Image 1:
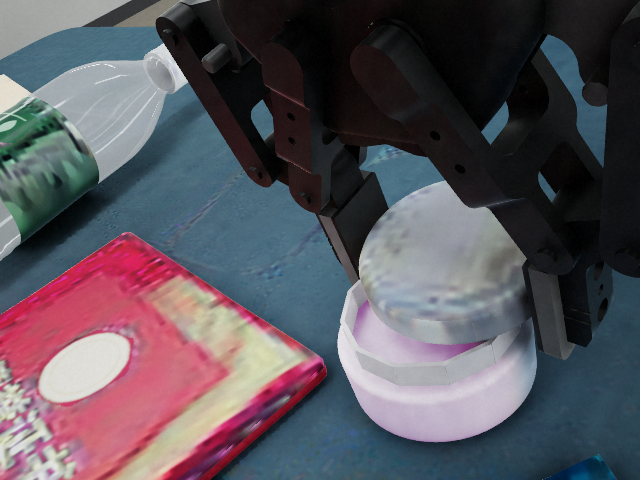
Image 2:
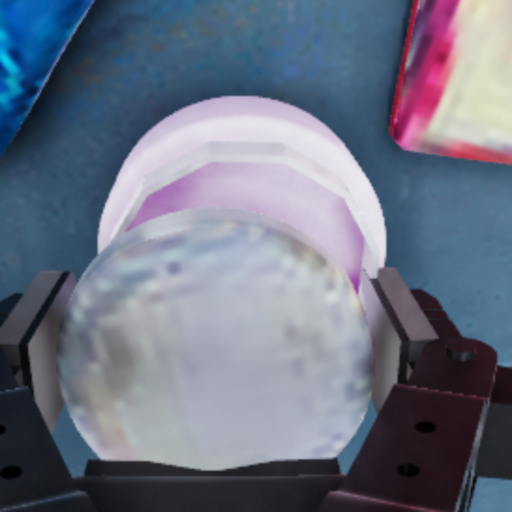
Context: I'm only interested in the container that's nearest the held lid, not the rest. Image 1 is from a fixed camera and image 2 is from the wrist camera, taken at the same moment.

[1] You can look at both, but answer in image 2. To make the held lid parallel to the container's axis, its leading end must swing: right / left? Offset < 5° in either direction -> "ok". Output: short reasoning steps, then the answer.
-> Leading end at [215, 354]
10 mm back along its center line: [215, 379]
If it were straight, that would be at [216, 384]
The difference has a component of 0.4 px left
At about 5.46 px/mm, that's 0.4 / 5.46 = 0.1 mm
Its tail end leans asin(0.1 / 10) = 1° that way, so its leading end points right
Final answer: ok

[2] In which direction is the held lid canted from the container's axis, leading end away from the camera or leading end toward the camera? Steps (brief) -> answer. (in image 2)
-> Leading end at [215, 354]
10 mm back along its center line: [215, 379]
If it were straight, that would be at [216, 384]
The difference has a component of 4.8 px toward the camera
At about 4.36 px/mm, that's 4.8 / 4.36 = 1.1 mm
Its tail end leans asin(1.1 / 10) = 6° that way, so its leading end points away from the camera
Final answer: away

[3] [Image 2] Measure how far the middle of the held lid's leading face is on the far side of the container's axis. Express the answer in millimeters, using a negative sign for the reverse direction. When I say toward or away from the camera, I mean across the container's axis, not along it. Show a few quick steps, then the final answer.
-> Image 2: leading end at [215, 354], container at [243, 283]
Image 1: leading end at [461, 264], container at [426, 300]
Let g be the gap along the axis, d the offset away from image 2's camera, and s the offset to the right in image 2
s ≈ -5.9 mm
In image 2 it looks 13.5 mm out along the axis: 0.48 g + 0.88 d + 0.04 s = 13.5
In image 1 it looks 7.8 mm out along the axis: 0.75 g + 0.5 d + 0.44 s = 7.8
Solving: g = 5.4 mm, d = 12.6 mm
Final answer: 12.6

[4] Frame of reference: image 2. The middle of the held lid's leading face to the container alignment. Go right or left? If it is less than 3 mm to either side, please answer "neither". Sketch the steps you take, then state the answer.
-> Leading end at [215, 354], container at [243, 283]
Gap along the axis ≈ 5.5 mm
Pushed straight on, it lands at [215, 339]
Its miss has a component of 29.7 px left
Scale that way ≈ 5.06 px/mm
Offset = 29.7 / 5.06 = 5.9 mm
Final answer: right

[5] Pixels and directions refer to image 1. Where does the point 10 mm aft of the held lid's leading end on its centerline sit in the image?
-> [454, 241]

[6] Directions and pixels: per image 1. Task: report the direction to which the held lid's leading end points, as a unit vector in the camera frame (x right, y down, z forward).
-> [0.34, 0.71, 0.62]

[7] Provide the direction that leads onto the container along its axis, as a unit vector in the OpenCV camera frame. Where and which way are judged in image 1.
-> [0.28, 0.78, 0.56]

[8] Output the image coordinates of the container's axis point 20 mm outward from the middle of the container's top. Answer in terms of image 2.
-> [247, 339]

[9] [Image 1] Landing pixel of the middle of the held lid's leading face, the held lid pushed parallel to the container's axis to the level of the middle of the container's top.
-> [464, 278]
